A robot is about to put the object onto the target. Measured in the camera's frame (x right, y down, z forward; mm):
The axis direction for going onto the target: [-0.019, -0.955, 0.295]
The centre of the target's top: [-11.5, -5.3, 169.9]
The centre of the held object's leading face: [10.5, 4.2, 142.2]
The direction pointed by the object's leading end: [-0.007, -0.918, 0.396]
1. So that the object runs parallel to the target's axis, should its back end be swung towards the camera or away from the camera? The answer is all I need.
away
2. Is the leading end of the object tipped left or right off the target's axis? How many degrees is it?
right, 1°
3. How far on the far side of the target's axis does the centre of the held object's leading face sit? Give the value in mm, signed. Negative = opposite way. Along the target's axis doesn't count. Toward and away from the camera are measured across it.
-24
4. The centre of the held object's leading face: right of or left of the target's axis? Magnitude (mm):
right, 22 mm
